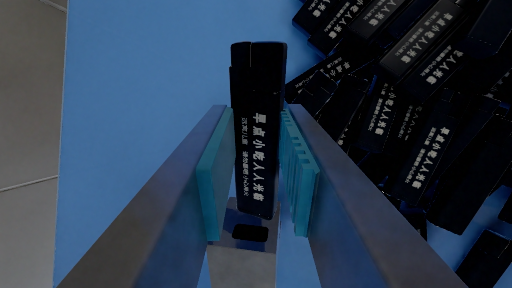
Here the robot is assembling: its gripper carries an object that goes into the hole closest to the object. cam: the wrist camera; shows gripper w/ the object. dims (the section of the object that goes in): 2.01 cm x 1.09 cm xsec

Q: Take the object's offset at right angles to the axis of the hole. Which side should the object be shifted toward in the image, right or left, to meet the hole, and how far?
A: Left, 3.8 mm
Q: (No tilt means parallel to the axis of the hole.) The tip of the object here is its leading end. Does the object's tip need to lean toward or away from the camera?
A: It needs to lean toward the camera.
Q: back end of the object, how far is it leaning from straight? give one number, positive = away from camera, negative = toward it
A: -6.0°
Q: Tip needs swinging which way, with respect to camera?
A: Toward the camera.
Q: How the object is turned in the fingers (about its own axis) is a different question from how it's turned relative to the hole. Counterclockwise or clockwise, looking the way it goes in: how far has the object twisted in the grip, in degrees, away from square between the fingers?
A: clockwise, 22.6 degrees
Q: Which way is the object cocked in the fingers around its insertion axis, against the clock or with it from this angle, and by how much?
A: With the clock, 22.6°
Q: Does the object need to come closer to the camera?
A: No.
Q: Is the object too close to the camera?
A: Yes.
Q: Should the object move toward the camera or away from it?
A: away
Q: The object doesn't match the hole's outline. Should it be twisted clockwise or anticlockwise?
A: anticlockwise
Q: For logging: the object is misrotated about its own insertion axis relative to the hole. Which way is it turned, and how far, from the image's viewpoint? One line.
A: clockwise 12.9 degrees
